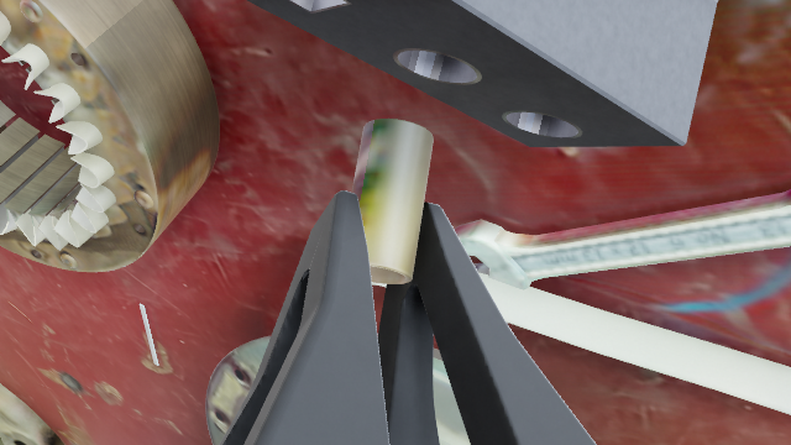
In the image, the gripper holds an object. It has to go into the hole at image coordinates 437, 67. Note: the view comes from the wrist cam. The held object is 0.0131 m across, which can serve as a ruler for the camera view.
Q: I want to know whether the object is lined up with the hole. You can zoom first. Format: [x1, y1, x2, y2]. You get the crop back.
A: [240, 0, 600, 360]
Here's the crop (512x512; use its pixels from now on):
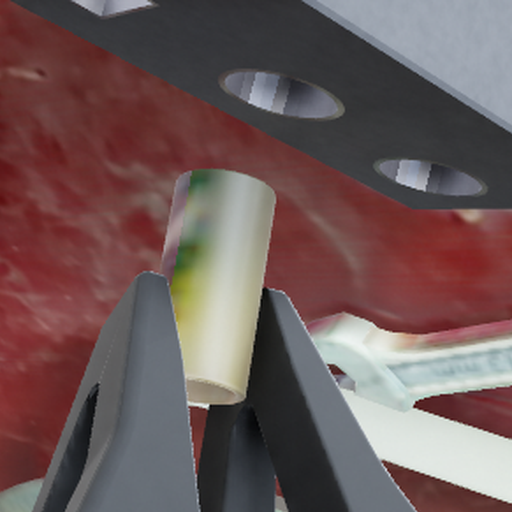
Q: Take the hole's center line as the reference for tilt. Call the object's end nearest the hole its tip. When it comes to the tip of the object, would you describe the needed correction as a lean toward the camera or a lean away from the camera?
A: Toward
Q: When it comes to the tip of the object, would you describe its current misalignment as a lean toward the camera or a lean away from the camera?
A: Away
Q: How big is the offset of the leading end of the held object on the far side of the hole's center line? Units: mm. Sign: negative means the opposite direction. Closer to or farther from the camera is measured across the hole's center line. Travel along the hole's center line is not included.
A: 12.5
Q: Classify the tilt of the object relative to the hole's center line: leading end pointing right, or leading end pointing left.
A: left
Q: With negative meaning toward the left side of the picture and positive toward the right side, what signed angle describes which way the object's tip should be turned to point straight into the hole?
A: +5°
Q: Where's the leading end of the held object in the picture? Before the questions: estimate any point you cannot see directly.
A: (226, 190)
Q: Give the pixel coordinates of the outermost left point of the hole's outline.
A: (224, 80)
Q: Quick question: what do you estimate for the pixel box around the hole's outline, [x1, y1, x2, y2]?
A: [224, 71, 337, 118]
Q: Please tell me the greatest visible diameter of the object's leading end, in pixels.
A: 101 px
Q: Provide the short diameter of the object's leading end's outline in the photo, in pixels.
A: 40 px
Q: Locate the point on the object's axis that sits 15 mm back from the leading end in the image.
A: (207, 298)
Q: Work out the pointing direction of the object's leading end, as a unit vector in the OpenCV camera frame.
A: [0.15, -0.94, 0.29]
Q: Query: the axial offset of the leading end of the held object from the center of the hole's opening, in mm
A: 10.1 mm
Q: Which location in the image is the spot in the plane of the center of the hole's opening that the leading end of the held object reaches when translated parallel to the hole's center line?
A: (245, 117)
